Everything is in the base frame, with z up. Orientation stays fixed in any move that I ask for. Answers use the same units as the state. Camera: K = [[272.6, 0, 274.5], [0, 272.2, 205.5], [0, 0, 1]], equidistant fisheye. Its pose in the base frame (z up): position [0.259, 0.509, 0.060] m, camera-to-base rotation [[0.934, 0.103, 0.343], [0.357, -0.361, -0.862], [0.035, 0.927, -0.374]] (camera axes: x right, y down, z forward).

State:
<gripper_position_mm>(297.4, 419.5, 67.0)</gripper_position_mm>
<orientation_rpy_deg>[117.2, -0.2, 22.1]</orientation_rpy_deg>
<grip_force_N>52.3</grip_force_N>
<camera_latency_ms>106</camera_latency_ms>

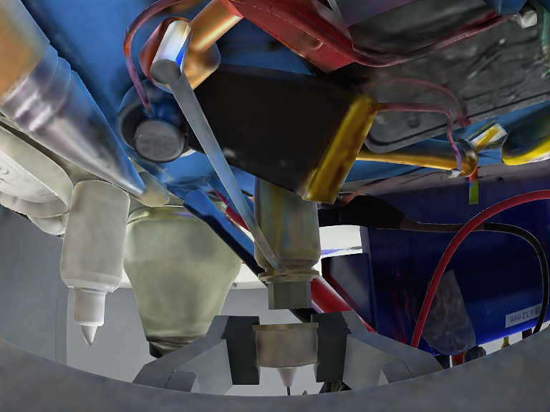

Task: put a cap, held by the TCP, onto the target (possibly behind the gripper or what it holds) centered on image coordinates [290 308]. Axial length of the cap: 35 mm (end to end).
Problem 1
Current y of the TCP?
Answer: 419.5 mm
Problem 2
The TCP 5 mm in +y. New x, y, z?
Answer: (297.4, 424.5, 67.0)
